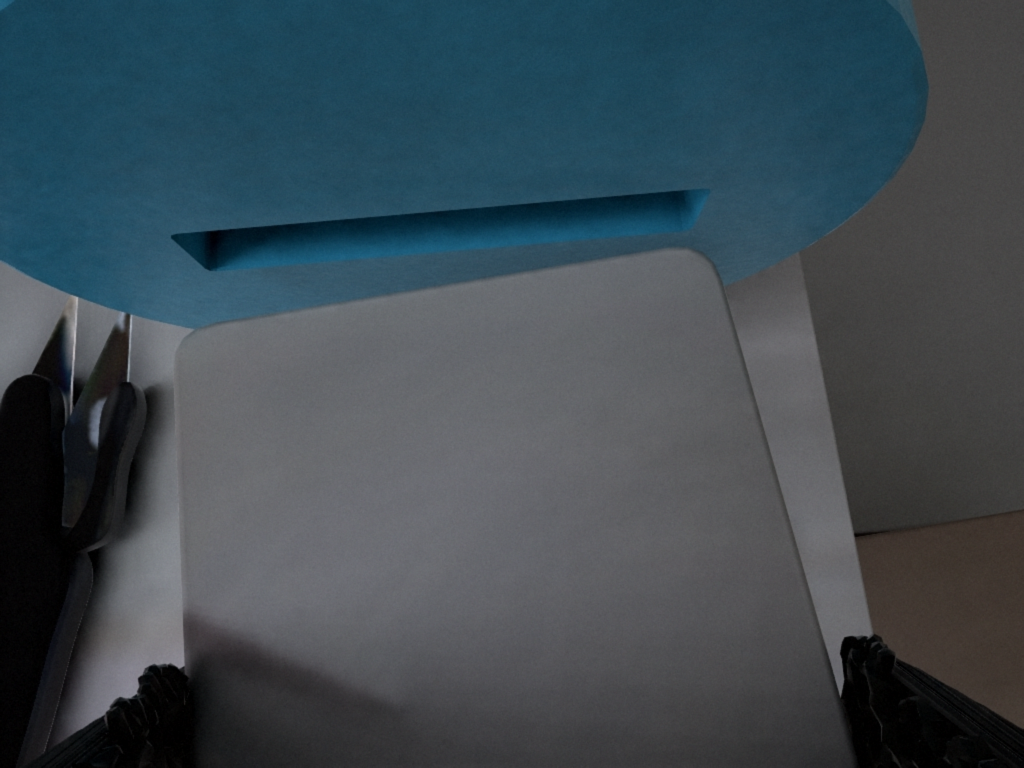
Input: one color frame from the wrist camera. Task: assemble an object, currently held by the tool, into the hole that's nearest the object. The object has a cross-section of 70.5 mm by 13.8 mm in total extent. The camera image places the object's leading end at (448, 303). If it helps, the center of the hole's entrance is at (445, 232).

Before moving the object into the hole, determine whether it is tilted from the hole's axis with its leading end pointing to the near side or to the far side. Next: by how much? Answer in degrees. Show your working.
If it were straight, the object would be seen about 72° from end-on
It's seen about 65° from end-on
Its rear end leans 72 - 65 = 7° to the near side, so its leading end points to the far side
Final answer: Far side, 7°
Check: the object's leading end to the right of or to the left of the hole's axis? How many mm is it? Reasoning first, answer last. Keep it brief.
Leading end at (448, 303), hole at (445, 232)
Gap along the axis ≈ 10.4 mm
Pushed straight in, it lands at (443, 231)
Its miss has a component of 1.8 px left
Scale that way ≈ 7.24 px/mm
Offset = 1.8 / 7.24 = 0.2 mm
Final answer: Left, 0.2 mm
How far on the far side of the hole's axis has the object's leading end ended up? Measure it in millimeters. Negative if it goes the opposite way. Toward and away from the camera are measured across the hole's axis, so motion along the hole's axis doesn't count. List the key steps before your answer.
Leading end at (448, 303), hole at (445, 232)
Gap along the axis ≈ 10.4 mm
Pushed straight in, it lands at (443, 231)
Its miss has a component of 0.9 px to the near side
Scale that way ≈ 2.81 px/mm
Offset = 0.9 / 2.81 = 0.3 mm
Final answer: -0.3
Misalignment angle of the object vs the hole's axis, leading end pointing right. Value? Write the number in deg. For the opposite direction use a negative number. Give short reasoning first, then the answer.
Leading end at (448, 303)
50 mm back along its center line: (510, 691)
If it were straight, that would be at (476, 690)
The difference has a component of 32.9 px right
At about 8.37 px/mm, that's 32.9 / 8.37 = 3.9 mm
Its rear end leans asin(3.9 / 50) = 4° that way, so its leading end points left
Final answer: -4
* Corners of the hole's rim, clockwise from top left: (166, 234), (712, 187), (691, 230), (208, 272)
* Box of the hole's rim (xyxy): [166, 187, 712, 272]
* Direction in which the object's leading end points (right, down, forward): [-0.17, -0.93, 0.33]
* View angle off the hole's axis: 68°
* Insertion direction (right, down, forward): [-0.08, -0.98, 0.20]
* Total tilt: 9°
